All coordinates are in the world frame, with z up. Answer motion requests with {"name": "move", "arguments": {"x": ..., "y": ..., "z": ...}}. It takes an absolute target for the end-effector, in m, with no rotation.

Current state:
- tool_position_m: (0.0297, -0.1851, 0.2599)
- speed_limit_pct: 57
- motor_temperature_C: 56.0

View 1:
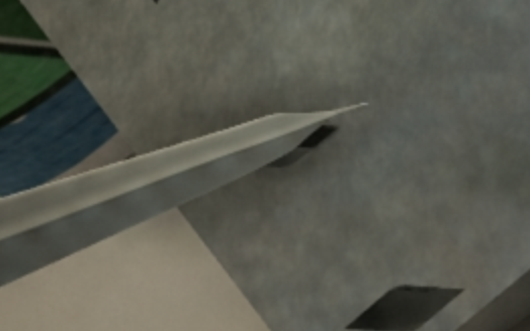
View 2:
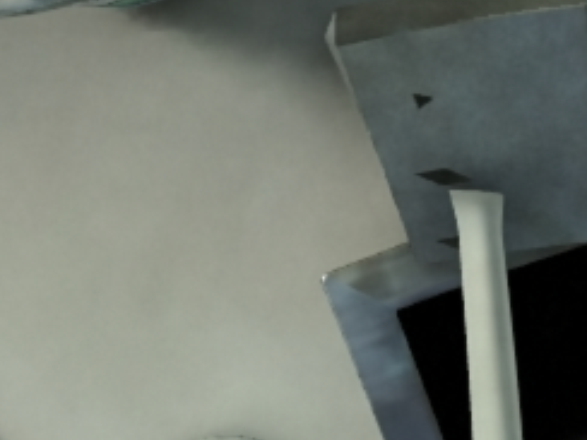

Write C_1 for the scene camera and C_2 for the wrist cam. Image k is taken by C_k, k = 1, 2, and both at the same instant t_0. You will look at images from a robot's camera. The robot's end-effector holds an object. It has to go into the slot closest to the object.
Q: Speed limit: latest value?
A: 57%
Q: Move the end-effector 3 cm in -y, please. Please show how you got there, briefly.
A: Now at (0.0297, -0.1851, 0.2599)
Move by (0.0000, -0.0300, 0.0000)
x: 0.0297 + 0.0000 = 0.0297
y: -0.1851 - 0.0300 = -0.2151
z: 0.2599 + 0.0000 = 0.2599
Answer: {"name": "move", "arguments": {"x": 0.0297, "y": -0.2151, "z": 0.2599}}
